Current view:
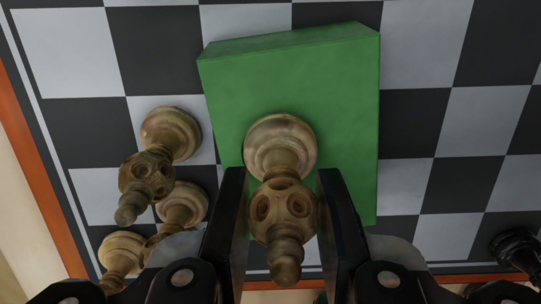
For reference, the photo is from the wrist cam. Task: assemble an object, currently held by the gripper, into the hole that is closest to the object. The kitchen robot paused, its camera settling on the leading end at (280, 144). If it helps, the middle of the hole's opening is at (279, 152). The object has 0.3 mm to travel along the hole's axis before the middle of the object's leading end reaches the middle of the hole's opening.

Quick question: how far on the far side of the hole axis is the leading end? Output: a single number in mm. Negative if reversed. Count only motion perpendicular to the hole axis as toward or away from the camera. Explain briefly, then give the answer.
Leading end at (280, 144), hole at (279, 152)
Gap along the axis ≈ 0.3 mm
Pushed straight in, it lands at (280, 143)
Its miss has a component of 8.4 px closer to the camera
Scale that way ≈ 2.17 px/mm
Offset = 8.4 / 2.17 = 3.9 mm
=> -3.9
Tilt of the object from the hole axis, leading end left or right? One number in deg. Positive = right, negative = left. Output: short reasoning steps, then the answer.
Leading end at (280, 144)
50 mm back along its center line: (286, 229)
If it were straight, that would be at (290, 229)
The difference has a component of 4.0 px left
At about 3.72 px/mm, that's 4.0 / 3.72 = 1.1 mm
Its back end leans asin(1.1 / 50) = 1° that way, so its leading end points right
=> 1
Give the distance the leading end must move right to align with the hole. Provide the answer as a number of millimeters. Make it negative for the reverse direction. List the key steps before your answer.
Leading end at (280, 144), hole at (279, 152)
Gap along the axis ≈ 0.3 mm
Pushed straight in, it lands at (280, 143)
Its miss has a component of 1.2 px right
Scale that way ≈ 2.47 px/mm
Offset = 1.2 / 2.47 = 0.5 mm
=> -0.5
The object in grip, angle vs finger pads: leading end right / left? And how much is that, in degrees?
1 degree left
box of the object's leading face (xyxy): [244, 111, 315, 174]
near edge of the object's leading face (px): (276, 110)
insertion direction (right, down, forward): [-0.03, -0.48, 0.88]
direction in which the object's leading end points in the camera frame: [-0.01, -0.48, 0.88]
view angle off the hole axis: 29 degrees
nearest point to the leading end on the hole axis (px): (279, 152)
